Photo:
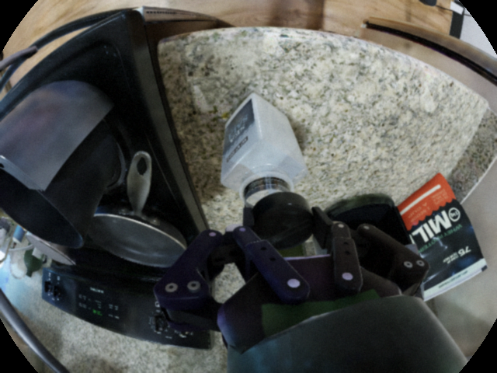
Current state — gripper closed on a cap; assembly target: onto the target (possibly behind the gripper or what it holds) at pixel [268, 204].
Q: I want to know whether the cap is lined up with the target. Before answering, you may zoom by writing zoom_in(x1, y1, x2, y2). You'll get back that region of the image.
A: zoom_in(220, 130, 350, 260)
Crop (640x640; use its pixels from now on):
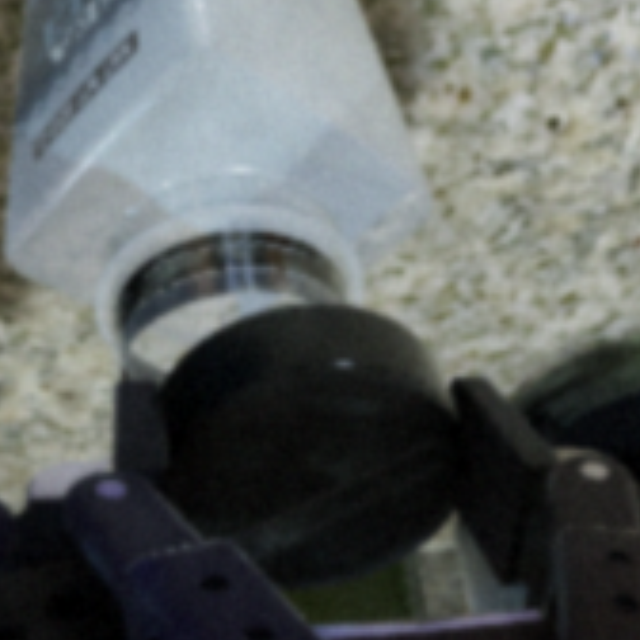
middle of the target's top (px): (239, 368)
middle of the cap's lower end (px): (300, 420)
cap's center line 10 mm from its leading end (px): (307, 459)
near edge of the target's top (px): (223, 288)
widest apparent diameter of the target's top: 250 px
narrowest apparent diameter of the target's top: 145 px
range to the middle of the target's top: 18.6 cm
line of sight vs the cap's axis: 45°
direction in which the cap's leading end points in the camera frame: [-0.01, -0.58, 0.82]
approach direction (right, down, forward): [-0.04, -0.75, 0.66]
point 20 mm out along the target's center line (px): (250, 456)
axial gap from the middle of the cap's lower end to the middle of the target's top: 15.6 mm
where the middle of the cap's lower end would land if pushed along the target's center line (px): (289, 352)

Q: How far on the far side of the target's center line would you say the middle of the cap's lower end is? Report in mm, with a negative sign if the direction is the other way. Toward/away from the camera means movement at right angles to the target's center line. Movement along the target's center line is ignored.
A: -2.7

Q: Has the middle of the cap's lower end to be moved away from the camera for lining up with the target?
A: yes

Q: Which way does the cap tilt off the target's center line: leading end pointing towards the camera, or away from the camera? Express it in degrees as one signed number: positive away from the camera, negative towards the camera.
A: 13

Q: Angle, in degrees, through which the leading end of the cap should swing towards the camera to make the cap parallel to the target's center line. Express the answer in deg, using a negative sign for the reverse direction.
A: 13
